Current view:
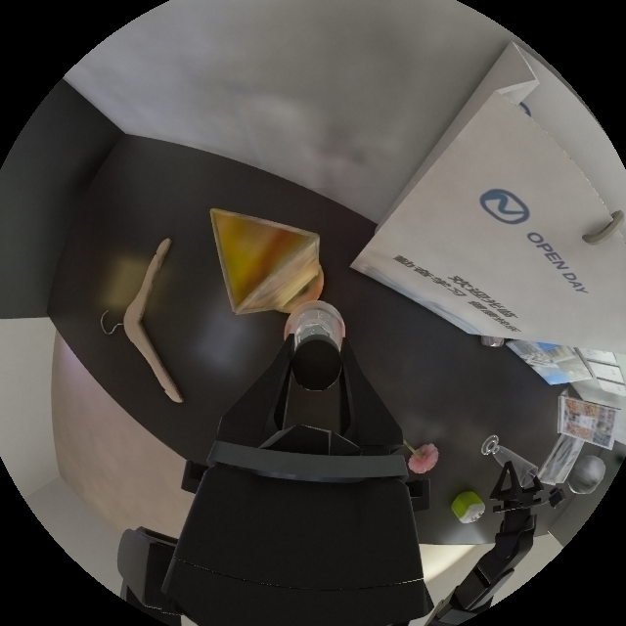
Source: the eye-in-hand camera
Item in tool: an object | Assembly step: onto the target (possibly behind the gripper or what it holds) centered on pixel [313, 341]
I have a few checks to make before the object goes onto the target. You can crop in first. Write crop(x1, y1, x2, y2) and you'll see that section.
crop(280, 290, 380, 390)
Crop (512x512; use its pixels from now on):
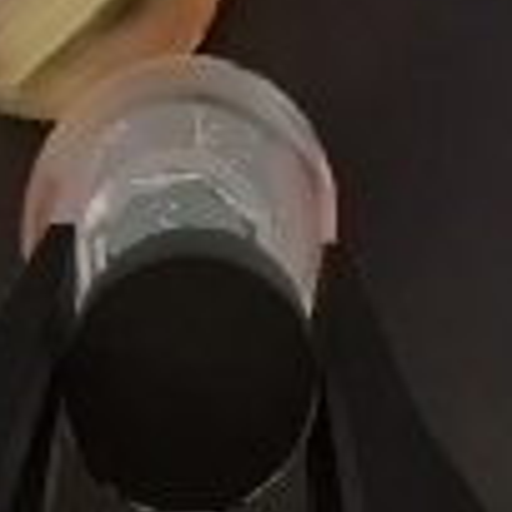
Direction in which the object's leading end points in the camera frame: [0.03, -0.11, 0.99]
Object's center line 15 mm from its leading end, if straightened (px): [189, 380]
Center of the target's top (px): [173, 265]
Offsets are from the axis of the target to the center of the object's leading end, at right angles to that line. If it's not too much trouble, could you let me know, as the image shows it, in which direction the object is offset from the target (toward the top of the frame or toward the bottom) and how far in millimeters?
Toward the bottom of the frame, 6.9 mm
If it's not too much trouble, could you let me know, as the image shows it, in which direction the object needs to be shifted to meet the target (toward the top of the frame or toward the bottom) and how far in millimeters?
Toward the top of the frame, 6.9 mm
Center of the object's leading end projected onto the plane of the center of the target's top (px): [191, 310]
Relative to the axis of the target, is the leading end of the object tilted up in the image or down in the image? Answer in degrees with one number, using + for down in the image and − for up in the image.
-5
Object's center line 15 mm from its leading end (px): [189, 391]
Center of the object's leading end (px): [190, 353]
